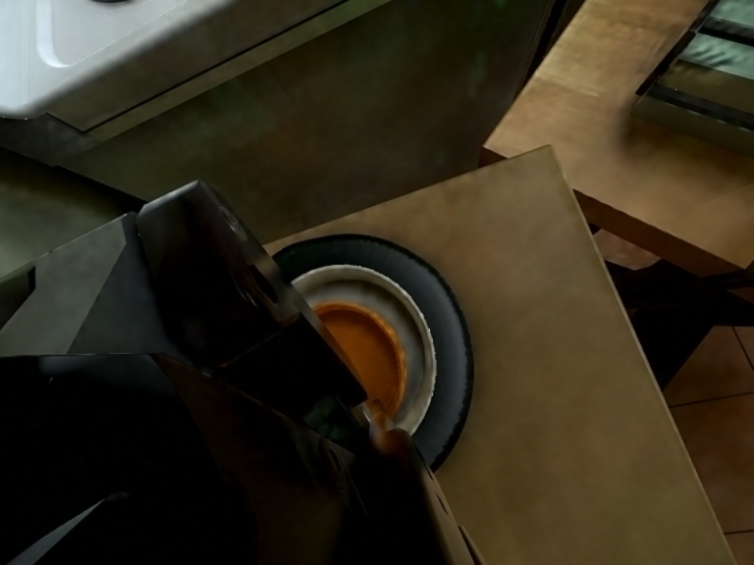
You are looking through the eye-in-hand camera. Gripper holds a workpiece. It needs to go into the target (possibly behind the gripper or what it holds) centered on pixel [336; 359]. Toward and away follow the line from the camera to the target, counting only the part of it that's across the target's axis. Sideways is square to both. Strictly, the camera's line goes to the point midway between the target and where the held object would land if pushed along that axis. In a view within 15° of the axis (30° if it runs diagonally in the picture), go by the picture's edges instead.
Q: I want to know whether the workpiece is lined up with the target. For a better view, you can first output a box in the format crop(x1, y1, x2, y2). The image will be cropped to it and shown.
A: crop(160, 195, 530, 565)
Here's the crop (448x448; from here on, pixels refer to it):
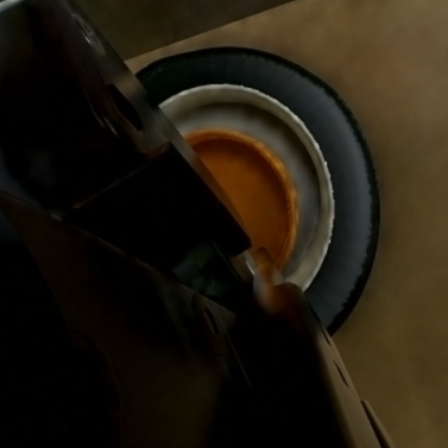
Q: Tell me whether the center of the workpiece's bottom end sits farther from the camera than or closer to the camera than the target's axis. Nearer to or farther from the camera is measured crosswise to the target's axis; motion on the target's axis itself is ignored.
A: closer
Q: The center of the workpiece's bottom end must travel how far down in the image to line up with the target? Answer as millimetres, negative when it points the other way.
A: -4.8
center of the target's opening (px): (213, 199)
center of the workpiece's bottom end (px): (222, 208)
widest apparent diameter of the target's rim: 231 px
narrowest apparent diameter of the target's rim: 210 px
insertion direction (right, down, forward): [0.22, 0.13, 0.97]
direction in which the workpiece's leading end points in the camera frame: [0.24, 0.12, 0.96]
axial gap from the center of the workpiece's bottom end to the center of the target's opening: 4.6 mm
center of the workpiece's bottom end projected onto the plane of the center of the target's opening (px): (226, 206)
